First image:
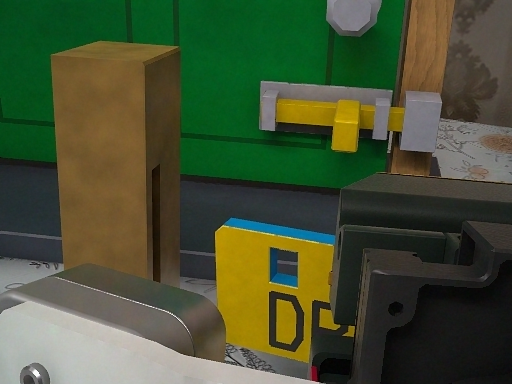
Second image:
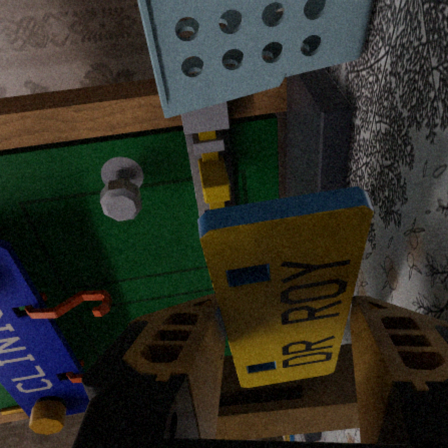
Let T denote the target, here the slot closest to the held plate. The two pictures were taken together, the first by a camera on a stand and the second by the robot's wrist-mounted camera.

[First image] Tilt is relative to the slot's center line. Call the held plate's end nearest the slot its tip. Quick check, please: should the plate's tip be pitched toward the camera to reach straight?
Yes

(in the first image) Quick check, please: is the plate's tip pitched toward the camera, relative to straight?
No

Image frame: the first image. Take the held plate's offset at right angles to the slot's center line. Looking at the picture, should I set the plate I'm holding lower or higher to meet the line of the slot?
higher

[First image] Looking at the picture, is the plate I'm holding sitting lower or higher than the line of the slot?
lower

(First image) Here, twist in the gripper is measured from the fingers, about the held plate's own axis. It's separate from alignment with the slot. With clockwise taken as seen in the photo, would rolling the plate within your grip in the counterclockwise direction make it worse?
Yes

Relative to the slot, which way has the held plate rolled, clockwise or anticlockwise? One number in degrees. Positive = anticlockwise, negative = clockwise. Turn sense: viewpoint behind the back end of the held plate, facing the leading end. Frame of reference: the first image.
3

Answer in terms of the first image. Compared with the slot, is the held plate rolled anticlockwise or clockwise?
Anticlockwise

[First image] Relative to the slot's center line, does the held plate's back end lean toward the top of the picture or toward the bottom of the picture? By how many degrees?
Down, 4°

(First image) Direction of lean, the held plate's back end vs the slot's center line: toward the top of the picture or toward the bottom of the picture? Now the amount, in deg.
Down, 4°

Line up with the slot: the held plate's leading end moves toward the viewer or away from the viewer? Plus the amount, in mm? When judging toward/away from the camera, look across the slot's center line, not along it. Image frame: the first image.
Toward, 3 mm
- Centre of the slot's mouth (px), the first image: x=156, y=230
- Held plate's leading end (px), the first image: x=220, y=280
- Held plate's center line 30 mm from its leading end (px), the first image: x=304, y=297
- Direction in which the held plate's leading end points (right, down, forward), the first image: [-0.92, -0.14, 0.36]
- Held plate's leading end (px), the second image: x=286, y=374
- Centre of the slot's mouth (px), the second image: x=259, y=395
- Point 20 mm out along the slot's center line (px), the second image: x=257, y=375
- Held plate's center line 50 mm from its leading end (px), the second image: x=286, y=331
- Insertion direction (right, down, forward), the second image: [0.05, 0.66, 0.75]
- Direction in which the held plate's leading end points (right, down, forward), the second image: [0.07, 0.50, 0.86]
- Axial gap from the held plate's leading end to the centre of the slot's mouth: 24 mm
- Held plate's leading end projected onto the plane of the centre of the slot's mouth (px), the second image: x=286, y=398
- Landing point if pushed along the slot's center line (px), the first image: x=153, y=271

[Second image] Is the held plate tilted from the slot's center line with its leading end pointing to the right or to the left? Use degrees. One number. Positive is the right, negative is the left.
1
